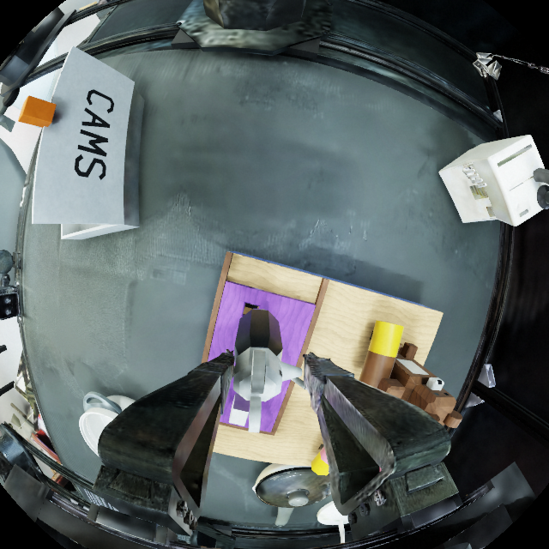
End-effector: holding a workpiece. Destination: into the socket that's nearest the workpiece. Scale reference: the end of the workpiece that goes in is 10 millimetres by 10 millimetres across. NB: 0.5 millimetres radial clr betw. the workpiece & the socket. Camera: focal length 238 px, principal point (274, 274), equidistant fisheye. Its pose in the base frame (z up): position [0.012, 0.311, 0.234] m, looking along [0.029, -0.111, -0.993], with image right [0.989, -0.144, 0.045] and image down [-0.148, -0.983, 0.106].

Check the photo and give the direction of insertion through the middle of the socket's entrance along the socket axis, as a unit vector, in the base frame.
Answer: [0.00, 0.00, -1.00]
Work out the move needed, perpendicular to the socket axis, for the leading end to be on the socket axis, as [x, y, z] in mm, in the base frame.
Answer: [-6.7, 1.4, 0.0]
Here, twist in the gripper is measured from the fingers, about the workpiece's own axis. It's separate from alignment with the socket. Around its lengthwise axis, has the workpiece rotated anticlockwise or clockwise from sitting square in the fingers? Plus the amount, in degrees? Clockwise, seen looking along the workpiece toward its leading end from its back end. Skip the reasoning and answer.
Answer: clockwise, 1°
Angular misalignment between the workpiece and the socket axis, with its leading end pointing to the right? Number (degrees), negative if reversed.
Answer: -1
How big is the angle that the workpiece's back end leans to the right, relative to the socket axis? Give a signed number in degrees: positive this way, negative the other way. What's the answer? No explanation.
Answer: 1
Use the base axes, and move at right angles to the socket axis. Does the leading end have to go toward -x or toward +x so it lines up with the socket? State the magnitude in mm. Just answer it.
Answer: -x, 6.7 mm
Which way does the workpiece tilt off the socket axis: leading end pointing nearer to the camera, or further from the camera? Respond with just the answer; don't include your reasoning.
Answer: nearer
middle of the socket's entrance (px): (250, 311)
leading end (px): (259, 313)
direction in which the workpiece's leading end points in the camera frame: [-0.05, -0.25, 0.97]
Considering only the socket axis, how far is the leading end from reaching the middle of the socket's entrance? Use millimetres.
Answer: Can't tell exactly at this size: roughly 0 to 10 mm. A closer look would settle it.
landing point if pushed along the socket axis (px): (259, 311)
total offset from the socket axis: 6.9 mm
